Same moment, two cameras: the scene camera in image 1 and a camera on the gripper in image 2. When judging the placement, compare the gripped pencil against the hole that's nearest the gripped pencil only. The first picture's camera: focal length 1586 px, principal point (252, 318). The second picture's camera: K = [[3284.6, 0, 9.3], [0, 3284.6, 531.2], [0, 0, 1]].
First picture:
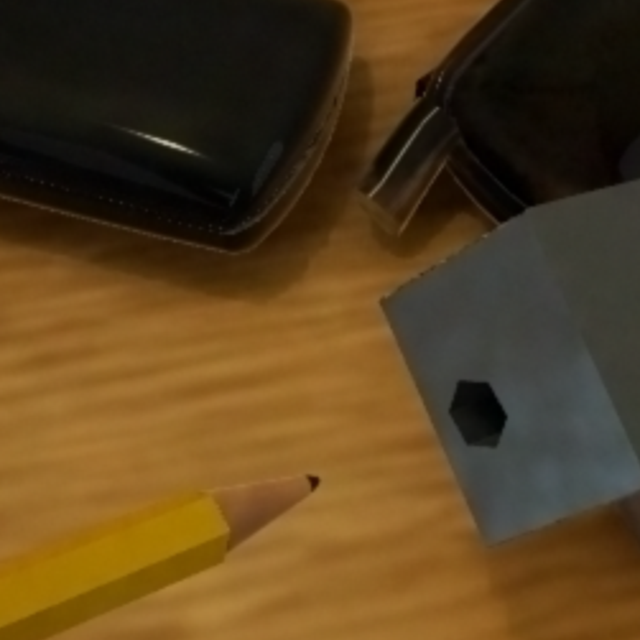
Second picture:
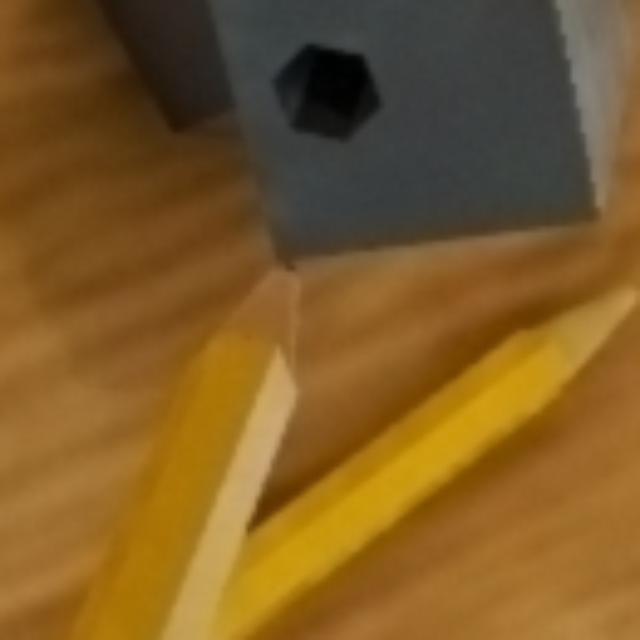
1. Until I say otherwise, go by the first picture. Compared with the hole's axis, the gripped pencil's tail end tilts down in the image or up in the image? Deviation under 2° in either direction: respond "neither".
neither
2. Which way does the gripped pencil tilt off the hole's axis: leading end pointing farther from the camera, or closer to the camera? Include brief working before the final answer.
If it were straight, the gripped pencil would be seen about 51° from end-on
It's seen about 53° from end-on
Its tail end leans 53 - 51 = 2° farther from the camera, so its leading end points closer to the camera
Answer: closer
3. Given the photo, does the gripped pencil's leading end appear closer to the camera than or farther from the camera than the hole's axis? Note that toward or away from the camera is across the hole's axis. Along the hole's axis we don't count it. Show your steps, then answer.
The first picture: leading end at (318, 479), hole at (477, 414)
The second picture: leading end at (288, 266), hole at (326, 92)
Let g be the gap along the axis, d the offset away from the first picture's camera, and s the offset downward in the first picture
s ≈ 0.6 mm
In the first picture it looks 17.2 mm out along the axis: 0.7 g + 0.71 d = 17.2
In the second picture it looks 1.5 mm across the axis (right is positive): -0.89 d + 0.45 s = 1.5
Solving: g = 26.0 mm, d = -1.4 mm
Answer: closer
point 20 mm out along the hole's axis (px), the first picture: (349, 461)
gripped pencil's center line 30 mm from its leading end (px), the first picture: (68, 582)
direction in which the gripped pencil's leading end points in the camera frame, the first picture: [0.77, -0.24, 0.59]
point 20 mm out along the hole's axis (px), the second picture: (282, 219)
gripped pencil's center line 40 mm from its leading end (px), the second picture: (149, 607)
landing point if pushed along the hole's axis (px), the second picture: (346, 98)
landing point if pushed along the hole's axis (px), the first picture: (487, 415)
